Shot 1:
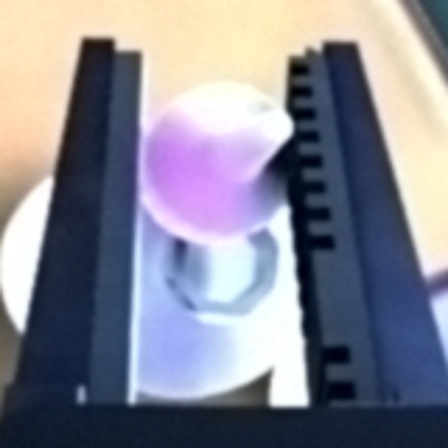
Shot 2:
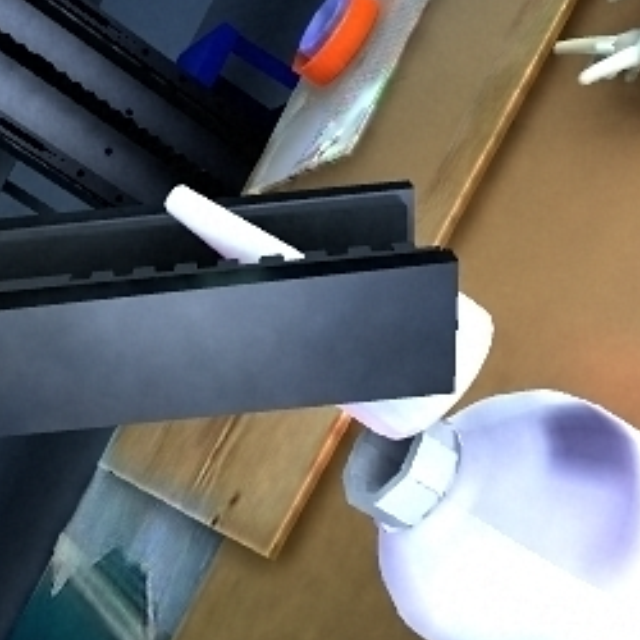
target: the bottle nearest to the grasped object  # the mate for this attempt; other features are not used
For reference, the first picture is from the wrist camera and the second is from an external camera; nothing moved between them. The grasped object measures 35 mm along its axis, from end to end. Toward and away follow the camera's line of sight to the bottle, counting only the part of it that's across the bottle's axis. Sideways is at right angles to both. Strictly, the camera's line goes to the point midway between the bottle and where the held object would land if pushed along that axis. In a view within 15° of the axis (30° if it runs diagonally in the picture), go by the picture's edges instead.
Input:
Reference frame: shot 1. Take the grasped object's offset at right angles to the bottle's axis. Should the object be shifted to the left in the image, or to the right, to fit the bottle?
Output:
It should be shifted to the right.

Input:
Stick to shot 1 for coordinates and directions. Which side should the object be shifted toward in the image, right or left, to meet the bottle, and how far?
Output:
Right, 2.1 mm

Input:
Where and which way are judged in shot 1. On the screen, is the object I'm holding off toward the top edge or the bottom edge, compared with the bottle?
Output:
top

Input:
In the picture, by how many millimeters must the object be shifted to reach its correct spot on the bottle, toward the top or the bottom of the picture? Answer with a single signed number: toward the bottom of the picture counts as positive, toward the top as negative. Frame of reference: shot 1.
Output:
+10.0 mm
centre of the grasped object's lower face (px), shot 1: [208, 170]
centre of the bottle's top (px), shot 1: [226, 260]
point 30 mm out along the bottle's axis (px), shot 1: [287, 247]
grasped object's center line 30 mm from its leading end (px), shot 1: [260, 132]
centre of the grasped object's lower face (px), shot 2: [436, 376]
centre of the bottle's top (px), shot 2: [380, 454]
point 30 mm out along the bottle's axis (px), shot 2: [155, 316]
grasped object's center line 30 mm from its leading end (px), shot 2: [213, 221]
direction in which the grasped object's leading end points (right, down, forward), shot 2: [0.82, 0.46, 0.35]
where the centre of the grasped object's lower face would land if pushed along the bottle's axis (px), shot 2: [438, 377]
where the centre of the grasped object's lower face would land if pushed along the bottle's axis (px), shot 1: [207, 170]
